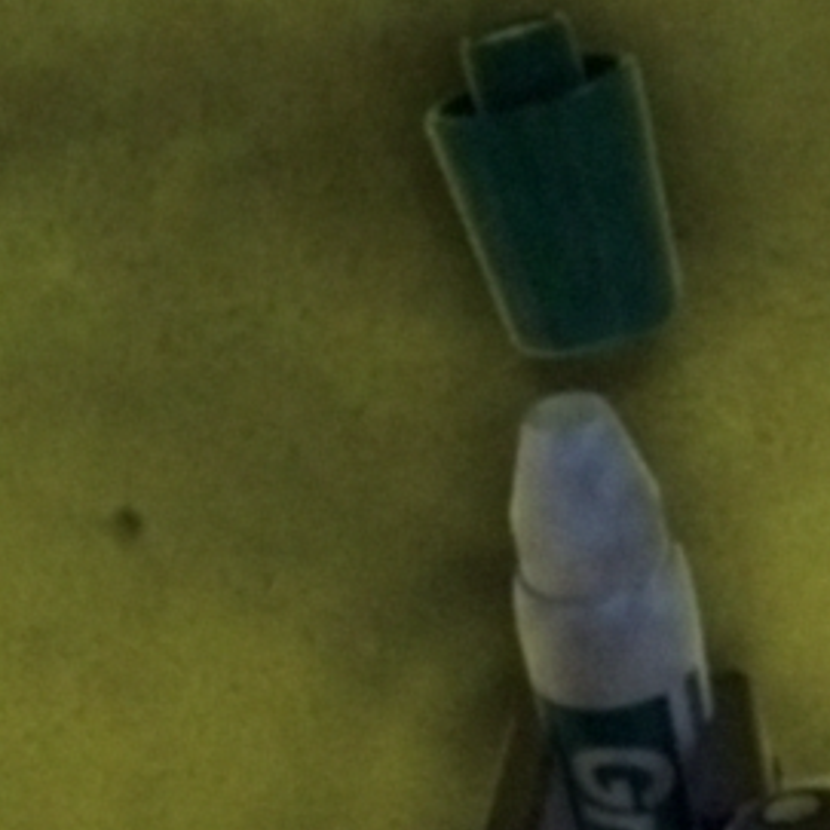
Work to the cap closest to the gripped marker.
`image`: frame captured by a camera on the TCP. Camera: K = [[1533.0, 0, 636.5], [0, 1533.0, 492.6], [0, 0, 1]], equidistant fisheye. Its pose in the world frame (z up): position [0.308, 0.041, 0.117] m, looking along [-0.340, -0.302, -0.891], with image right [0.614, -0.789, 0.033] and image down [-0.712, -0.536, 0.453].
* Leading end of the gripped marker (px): [565, 411]
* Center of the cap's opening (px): [597, 319]
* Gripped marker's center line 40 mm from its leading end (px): [634, 747]
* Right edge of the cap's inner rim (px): [674, 296]
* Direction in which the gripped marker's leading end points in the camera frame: [-0.16, -0.86, -0.48]
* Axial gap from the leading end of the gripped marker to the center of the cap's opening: 7.2 mm
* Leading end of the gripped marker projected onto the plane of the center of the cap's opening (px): [543, 341]
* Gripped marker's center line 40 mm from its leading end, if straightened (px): [671, 745]

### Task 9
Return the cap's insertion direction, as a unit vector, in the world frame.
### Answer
[0.61, 0.80, 0.01]

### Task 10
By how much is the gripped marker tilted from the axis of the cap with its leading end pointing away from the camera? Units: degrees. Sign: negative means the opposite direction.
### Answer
-2

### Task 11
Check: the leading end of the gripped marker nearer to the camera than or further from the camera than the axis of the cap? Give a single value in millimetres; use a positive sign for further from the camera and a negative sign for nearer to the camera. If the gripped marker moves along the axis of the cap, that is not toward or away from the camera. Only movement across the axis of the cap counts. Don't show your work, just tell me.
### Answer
-1.5

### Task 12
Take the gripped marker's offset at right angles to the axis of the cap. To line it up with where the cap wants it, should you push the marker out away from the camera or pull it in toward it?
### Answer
Push out

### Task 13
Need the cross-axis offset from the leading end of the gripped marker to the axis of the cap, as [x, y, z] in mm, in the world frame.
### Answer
[4.1, -3.1, -2.1]

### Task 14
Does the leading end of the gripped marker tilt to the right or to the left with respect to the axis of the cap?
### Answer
Right

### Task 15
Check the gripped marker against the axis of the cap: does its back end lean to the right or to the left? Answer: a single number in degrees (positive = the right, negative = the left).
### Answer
-5
